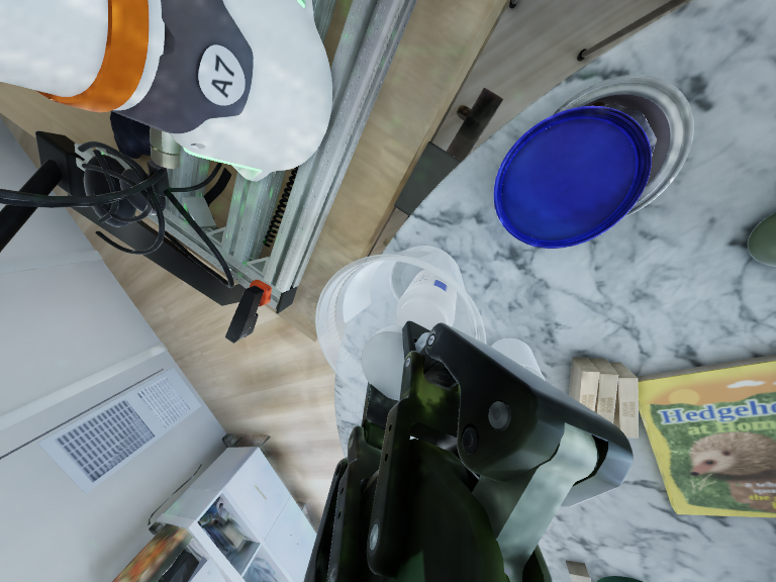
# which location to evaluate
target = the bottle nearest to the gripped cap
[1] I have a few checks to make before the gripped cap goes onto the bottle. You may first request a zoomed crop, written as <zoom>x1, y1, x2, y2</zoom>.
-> <zoom>360, 260, 490, 390</zoom>
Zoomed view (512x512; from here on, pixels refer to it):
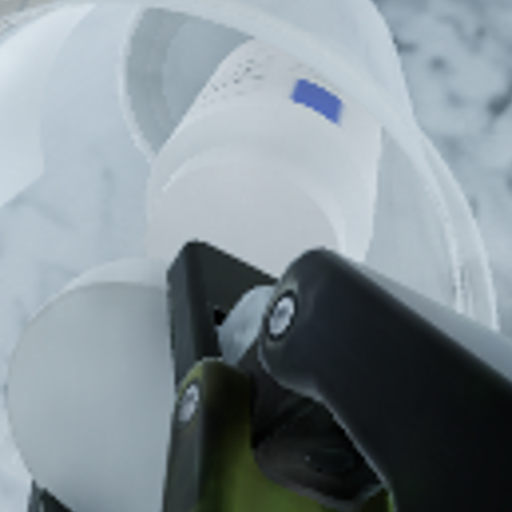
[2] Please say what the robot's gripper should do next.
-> Swing the gripped cap's rear end 6 degrees to the right and 8 degrees further from the camera, pivoting on its leading end. Shift the gripped cap 5.2 mm to the right and 9.5 mm nearer to the camera. Then slide it straight on.
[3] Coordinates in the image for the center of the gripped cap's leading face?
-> (157, 386)
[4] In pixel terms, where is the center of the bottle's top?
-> (239, 256)
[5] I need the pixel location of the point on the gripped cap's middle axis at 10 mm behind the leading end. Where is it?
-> (138, 413)
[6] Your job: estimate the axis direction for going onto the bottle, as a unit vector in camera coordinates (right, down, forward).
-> [0.30, -0.33, 0.89]
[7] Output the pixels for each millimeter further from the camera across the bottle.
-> 4.2
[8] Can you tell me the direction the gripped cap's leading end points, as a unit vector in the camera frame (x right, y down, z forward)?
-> [0.36, -0.17, 0.92]
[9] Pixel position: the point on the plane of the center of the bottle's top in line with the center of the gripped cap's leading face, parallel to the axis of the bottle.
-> (201, 283)
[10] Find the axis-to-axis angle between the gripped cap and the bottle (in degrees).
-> 10 degrees
